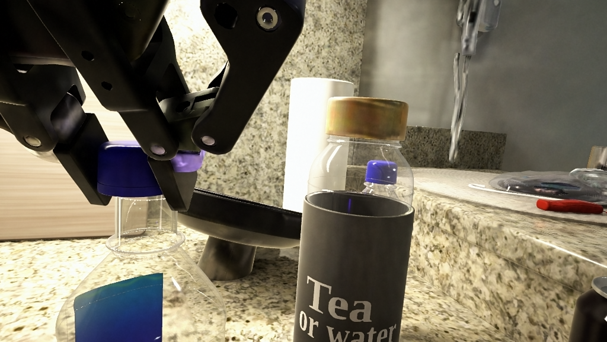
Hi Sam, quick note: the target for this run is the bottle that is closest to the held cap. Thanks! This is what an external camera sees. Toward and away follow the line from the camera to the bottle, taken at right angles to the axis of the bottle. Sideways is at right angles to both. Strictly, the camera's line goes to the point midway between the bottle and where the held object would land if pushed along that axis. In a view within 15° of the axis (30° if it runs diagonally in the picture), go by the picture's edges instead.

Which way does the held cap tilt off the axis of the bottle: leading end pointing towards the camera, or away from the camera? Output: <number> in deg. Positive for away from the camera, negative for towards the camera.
1
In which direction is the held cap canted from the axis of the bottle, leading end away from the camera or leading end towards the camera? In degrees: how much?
away, 1°
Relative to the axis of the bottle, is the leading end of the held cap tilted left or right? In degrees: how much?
0°
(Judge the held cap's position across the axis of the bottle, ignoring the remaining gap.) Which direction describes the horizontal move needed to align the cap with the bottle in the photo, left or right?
Right
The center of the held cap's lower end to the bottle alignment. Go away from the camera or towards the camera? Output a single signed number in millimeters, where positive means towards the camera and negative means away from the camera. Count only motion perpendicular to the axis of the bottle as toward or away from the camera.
-1
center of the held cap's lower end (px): (137, 189)
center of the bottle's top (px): (147, 193)
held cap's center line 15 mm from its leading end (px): (137, 154)
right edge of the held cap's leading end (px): (174, 188)
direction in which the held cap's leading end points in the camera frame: [-0.07, 0.99, 0.15]
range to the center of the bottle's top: 16.7 cm
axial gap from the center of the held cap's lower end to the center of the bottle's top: 2 mm
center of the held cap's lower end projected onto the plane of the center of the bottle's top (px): (137, 194)
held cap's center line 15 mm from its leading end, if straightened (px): (137, 154)
